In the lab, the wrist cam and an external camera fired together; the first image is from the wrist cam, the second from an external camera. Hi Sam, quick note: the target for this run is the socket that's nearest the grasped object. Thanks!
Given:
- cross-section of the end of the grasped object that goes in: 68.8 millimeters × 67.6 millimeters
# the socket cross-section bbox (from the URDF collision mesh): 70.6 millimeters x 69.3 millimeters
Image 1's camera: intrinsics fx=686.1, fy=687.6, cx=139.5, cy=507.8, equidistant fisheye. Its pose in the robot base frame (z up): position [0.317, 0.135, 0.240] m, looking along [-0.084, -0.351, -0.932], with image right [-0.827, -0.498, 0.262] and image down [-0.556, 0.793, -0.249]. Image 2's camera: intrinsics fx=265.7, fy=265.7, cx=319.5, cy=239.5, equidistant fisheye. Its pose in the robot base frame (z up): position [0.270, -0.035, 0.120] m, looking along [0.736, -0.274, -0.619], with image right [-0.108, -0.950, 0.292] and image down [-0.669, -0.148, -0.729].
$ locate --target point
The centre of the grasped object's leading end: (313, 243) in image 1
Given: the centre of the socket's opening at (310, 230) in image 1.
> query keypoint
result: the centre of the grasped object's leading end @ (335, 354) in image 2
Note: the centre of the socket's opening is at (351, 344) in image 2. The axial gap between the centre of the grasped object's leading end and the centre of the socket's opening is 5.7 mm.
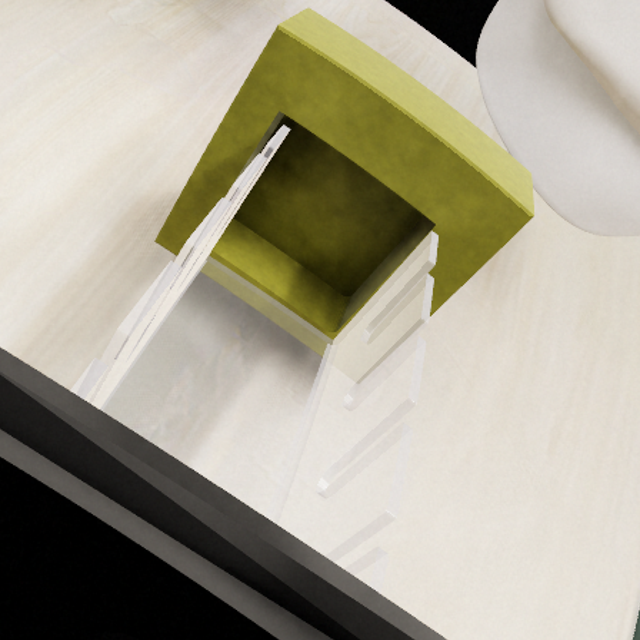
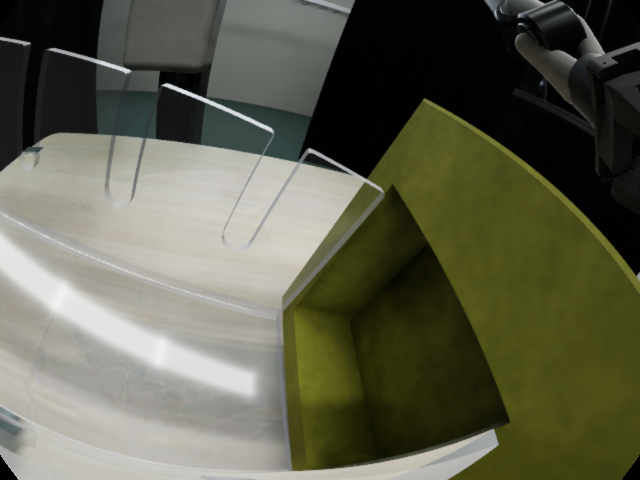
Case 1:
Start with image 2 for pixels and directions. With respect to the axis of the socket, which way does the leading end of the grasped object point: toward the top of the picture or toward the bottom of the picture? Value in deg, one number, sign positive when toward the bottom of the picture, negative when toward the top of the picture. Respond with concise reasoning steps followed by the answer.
Leading end at (335, 354)
50 mm back along its center line: (139, 310)
If it were straight, that would be at (141, 313)
The difference has a component of 2.5 px toward the top of the picture
At about 4.55 px/mm, that's 2.5 / 4.55 = 0.5 mm
Its back end leans asin(0.5 / 50) = 1° that way, so its leading end points toward the bottom of the picture
Answer: 1
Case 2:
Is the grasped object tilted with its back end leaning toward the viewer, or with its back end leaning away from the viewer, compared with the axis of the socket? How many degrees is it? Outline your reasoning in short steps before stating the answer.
Leading end at (335, 354)
50 mm back along its center line: (139, 310)
If it were straight, that would be at (141, 313)
The difference has a component of 2.5 px toward the viewer
At about 0.73 px/mm, that's 2.5 / 0.73 = 3.4 mm
Its back end leans asin(3.4 / 50) = 4° that way, so its leading end points away from the viewer
Answer: toward, 4°
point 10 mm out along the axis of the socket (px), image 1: (303, 241)
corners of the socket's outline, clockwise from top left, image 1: (279, 110), (436, 224), (333, 335), (198, 241)
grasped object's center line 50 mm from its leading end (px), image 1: (283, 306)
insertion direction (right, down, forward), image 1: [0.43, -0.72, 0.54]
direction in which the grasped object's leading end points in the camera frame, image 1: [0.39, -0.71, 0.59]
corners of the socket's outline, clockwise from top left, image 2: (392, 183), (510, 422), (307, 470), (293, 308)
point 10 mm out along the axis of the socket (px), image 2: (321, 340)
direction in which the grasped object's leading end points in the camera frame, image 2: [0.83, 0.33, 0.45]
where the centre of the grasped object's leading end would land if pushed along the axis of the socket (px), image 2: (352, 355)
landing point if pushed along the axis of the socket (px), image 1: (316, 236)
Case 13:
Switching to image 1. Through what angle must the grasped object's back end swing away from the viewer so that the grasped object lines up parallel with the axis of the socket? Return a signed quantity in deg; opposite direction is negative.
4
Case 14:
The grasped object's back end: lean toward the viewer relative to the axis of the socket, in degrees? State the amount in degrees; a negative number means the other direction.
4
